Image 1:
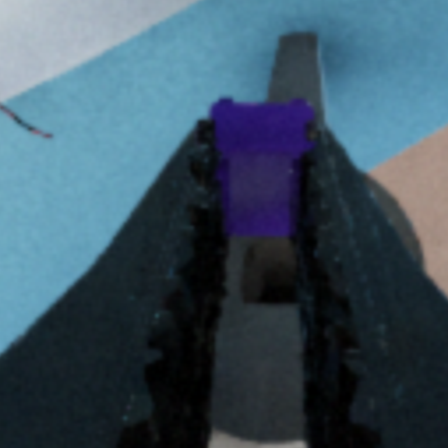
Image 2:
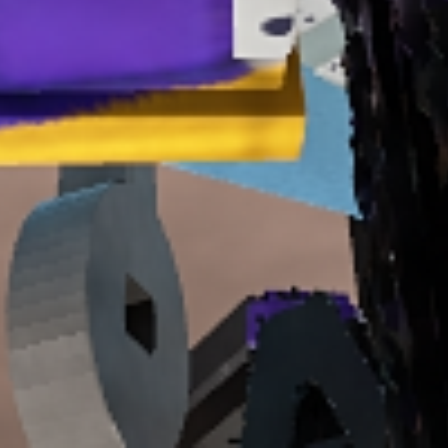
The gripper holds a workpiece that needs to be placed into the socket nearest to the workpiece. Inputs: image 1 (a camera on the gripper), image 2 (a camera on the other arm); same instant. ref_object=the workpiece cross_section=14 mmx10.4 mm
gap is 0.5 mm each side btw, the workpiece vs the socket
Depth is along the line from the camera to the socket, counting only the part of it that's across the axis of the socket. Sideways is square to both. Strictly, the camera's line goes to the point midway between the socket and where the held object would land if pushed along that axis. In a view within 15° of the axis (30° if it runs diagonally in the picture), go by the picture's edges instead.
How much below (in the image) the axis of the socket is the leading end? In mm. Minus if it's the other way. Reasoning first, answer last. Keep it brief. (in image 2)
Leading end at (251, 329), socket at (140, 314)
Gap along the axis ≈ 26.2 mm
Pushed straight in, it lands at (142, 356)
Its miss has a component of 40.9 px down in the image
Scale that way ≈ 5.81 px/mm
Offset = 40.9 / 5.81 = 7.0 mm
=> 7.0
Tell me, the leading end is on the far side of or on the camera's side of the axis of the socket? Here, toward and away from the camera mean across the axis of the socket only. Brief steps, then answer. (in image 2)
Image 2: leading end at (251, 329), socket at (140, 314)
Image 1: leading end at (261, 213), socket at (282, 270)
Let g be the gap along the axis, d the offset away from image 2's camera, and s the offset downward in image 2
s ≈ 7.1 mm
In image 2 it looks 22.9 mm out along the axis: 0.9 g + 0.43 d - 0.01 s = 22.9
In image 1 it looks -0.9 mm across the axis (right is positive): 0.99 d + 0.11 s = -0.9
Solving: g = 26.3 mm, d = -1.7 mm
=> camera's side
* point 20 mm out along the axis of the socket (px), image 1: (263, 197)
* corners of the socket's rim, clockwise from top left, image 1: (245, 241), (323, 239), (323, 303), (238, 304)
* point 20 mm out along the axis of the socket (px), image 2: (221, 294)
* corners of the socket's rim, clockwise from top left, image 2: (125, 270), (155, 300), (155, 359), (123, 330)
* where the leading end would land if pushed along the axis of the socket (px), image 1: (288, 312)
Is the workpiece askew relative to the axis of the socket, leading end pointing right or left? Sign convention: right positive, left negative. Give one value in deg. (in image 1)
-7
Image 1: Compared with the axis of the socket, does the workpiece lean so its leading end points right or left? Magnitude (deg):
left, 7°
